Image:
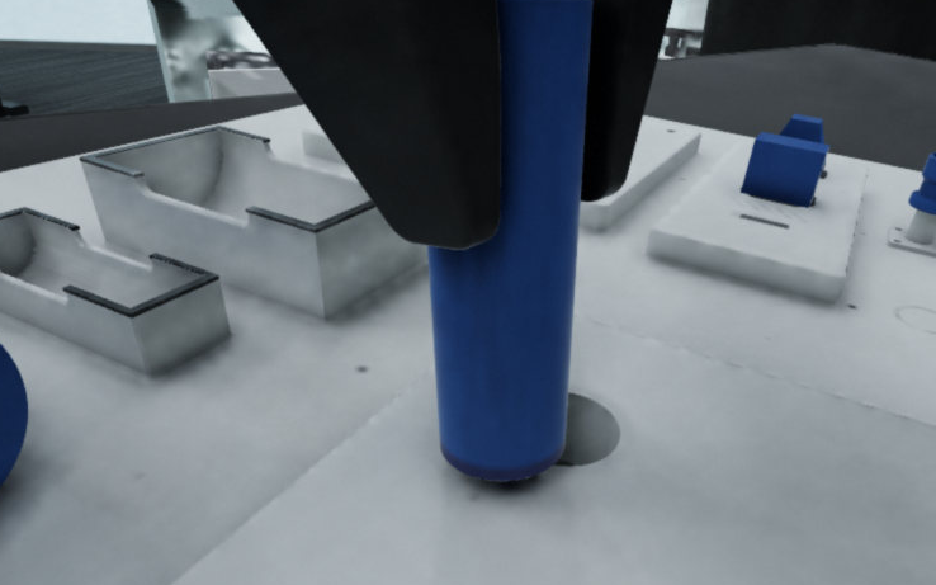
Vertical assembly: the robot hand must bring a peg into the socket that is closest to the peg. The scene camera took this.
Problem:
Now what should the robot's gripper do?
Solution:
Swing the peg's top 3 degrees right and 3 degrees closer to the camera, pivoting on its bottom. Shift the peg 8 mm right and 9 mm farther from the camera. Then slide it straight in.
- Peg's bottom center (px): (502, 443)
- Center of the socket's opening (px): (561, 425)
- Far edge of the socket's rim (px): (563, 391)
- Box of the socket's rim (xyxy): [503, 391, 619, 465]
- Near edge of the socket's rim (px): (559, 465)
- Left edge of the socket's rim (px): (502, 419)
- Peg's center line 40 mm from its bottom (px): (504, 111)
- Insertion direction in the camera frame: [-0.10, 0.81, 0.57]
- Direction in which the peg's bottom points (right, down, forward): [-0.04, 0.85, 0.53]
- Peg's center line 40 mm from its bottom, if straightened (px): (525, 117)
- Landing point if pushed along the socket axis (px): (501, 460)
